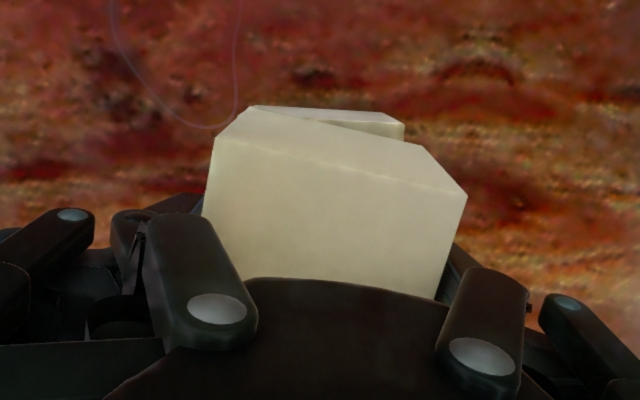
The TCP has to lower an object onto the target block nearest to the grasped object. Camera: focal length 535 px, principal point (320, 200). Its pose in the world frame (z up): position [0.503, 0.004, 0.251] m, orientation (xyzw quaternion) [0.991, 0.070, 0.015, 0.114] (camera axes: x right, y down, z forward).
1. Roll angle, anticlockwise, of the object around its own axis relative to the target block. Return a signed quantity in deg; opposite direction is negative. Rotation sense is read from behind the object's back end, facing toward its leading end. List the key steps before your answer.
Across its leading end, its midline runs from (233, 189) to (399, 226)
Matched to the target block, that would run from (231, 202) to (402, 212)
So it's rolled about 10° clockwise
Answer: -10
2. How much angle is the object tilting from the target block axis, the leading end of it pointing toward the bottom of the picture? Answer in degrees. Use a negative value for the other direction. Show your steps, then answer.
Leading end at (317, 207)
50 mm back along its center line: (316, 266)
If it were straight, that would be at (318, 254)
The difference has a component of 12.8 px toward the bottom of the picture
At about 3.62 px/mm, that's 12.8 / 3.62 = 3.5 mm
Its back end leans asin(3.5 / 50) = 4° that way, so its leading end points toward the top of the picture
Answer: -4
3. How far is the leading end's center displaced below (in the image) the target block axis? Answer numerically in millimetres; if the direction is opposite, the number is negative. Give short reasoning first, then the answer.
Leading end at (317, 207), target block at (316, 201)
Gap along the axis ≈ 8.4 mm
Pushed straight on, it lands at (317, 202)
Its miss has a component of 0.6 px toward the bottom of the picture
Scale that way ≈ 2.65 px/mm
Offset = 0.6 / 2.65 = 0.2 mm
Answer: 0.2
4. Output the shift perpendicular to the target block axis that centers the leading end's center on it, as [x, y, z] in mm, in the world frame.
[-0.2, 0.2, 0.0]
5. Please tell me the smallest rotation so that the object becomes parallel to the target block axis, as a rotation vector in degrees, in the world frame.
[-4, 0, 0]
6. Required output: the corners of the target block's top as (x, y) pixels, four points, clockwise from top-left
(236, 112), (406, 123), (390, 283), (232, 275)
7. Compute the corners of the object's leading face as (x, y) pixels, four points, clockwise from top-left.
(249, 104), (423, 145), (377, 299), (218, 265)
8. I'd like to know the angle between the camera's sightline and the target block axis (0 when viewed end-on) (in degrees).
13°
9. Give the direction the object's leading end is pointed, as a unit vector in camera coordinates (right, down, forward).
[0.00, -0.30, 0.96]
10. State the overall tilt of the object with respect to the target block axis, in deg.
4°
